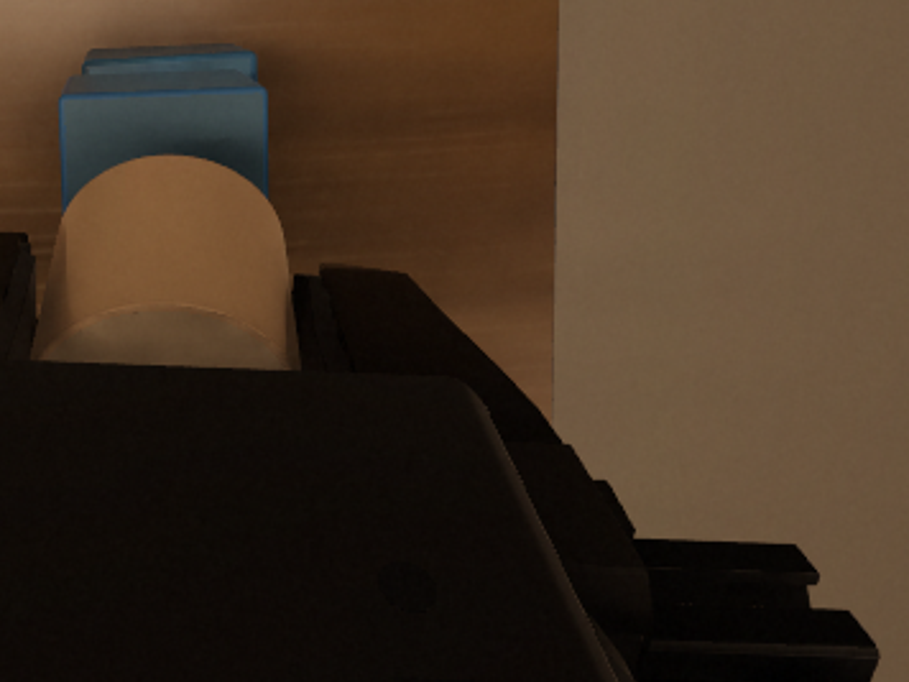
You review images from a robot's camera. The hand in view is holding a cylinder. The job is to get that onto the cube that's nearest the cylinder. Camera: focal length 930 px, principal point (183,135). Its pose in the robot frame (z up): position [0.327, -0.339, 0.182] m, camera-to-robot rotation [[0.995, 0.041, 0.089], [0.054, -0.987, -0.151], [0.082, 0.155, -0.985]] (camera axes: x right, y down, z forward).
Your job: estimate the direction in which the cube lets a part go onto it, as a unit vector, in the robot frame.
[0.00, 0.00, -1.00]
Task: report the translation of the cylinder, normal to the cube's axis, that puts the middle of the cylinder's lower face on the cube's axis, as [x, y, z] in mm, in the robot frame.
[-0.4, 6.0, 0.0]
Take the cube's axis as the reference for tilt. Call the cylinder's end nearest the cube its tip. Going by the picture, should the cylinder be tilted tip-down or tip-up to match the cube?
tip-down
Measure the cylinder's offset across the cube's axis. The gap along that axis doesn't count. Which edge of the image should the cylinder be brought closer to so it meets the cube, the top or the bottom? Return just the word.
top
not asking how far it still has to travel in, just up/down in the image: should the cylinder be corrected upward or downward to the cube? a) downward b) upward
b
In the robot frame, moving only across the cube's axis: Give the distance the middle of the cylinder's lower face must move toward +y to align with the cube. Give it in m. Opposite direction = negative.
0.0060
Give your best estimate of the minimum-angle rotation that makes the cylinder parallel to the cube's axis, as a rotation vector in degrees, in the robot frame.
[-20, 4, 0]
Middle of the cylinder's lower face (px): (170,251)
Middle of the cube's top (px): (166,191)
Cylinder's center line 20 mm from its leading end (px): (167,357)
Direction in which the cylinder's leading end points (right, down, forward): [0.01, -0.48, 0.88]
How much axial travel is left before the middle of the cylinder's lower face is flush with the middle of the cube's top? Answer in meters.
Can't tell exactly when looking along the axis: probably 0.0010 to 0.0150 m. A look from the side would help.
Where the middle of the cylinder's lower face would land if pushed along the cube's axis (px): (166,234)
